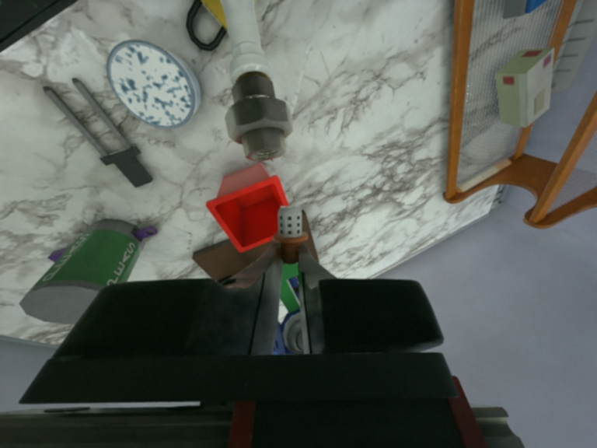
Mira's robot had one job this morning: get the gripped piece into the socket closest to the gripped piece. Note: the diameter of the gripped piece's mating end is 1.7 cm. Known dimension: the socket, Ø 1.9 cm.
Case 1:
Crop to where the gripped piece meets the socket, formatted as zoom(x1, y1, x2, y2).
zoom(170, 120, 350, 300)
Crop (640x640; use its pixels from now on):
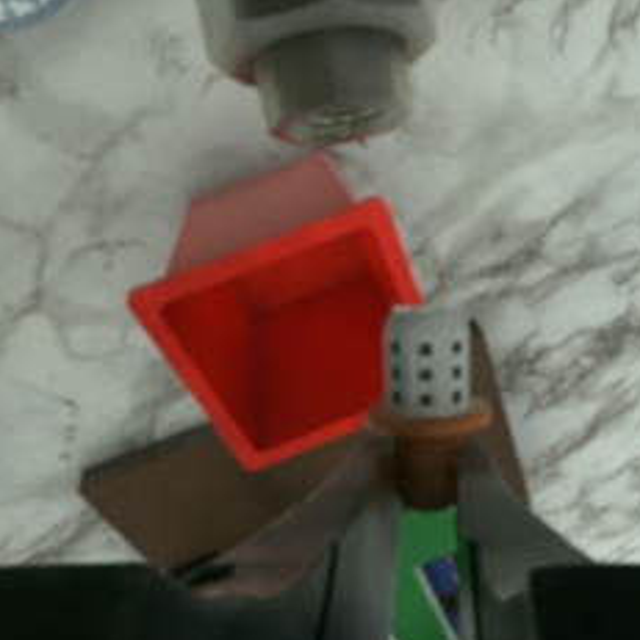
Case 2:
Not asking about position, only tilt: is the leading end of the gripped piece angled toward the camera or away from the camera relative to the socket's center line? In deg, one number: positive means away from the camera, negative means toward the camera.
-6
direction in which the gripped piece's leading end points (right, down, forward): [0.00, -0.98, -0.20]
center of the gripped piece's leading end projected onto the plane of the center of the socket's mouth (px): x=392, y=127
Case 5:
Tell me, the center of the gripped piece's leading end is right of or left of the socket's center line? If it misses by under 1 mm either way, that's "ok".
right
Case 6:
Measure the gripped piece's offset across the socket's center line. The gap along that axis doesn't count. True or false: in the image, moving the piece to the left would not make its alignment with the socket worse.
True
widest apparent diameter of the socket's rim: 102 px
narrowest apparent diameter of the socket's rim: 27 px
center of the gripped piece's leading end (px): x=426, y=309
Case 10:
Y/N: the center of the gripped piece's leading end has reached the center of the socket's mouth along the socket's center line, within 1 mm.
no
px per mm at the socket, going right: 5.4
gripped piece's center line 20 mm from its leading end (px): x=427, y=404
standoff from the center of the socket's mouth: 36.4 mm
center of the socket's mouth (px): x=342, y=128
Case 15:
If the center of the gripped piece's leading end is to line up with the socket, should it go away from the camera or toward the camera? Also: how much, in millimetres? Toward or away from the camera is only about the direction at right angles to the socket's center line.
toward, 5.5 mm
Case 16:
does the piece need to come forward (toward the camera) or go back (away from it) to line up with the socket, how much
forward, 5.5 mm
